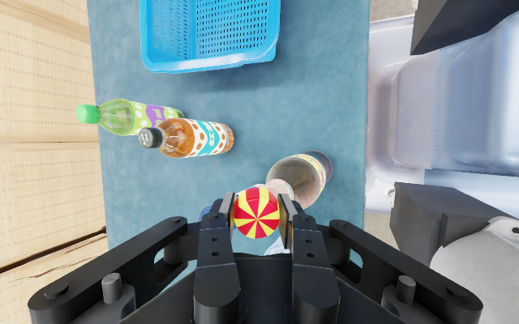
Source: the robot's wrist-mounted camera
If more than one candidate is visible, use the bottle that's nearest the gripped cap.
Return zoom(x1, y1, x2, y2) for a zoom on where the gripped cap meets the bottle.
zoom(230, 150, 330, 250)
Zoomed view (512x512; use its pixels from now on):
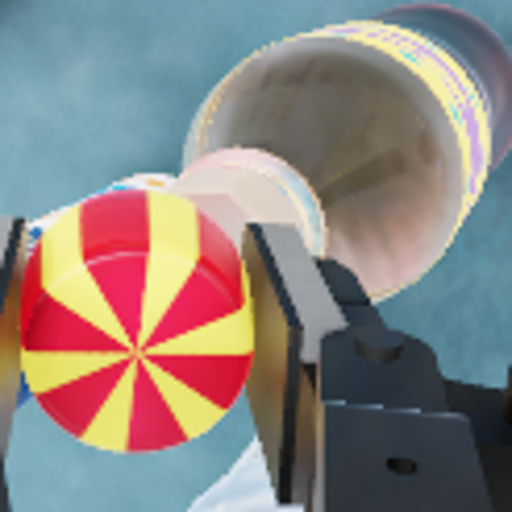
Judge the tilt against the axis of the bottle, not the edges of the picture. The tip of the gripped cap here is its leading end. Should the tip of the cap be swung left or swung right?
It should be swung right.
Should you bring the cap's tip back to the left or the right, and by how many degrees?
The right, 24.7°
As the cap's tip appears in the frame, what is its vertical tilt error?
Tip tilted up
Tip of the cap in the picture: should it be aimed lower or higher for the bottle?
lower
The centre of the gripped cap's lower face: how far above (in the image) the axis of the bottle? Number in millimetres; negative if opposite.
2.3
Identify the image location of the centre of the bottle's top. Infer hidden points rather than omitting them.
(205, 257)
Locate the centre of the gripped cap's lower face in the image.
(134, 294)
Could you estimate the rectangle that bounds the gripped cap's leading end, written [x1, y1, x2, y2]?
[22, 188, 246, 396]
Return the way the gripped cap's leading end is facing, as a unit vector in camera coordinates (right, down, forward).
[-0.03, -0.21, 0.98]
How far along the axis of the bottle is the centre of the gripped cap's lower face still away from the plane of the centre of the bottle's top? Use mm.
28.8 mm
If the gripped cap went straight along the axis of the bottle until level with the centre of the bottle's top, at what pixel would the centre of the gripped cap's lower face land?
(205, 244)
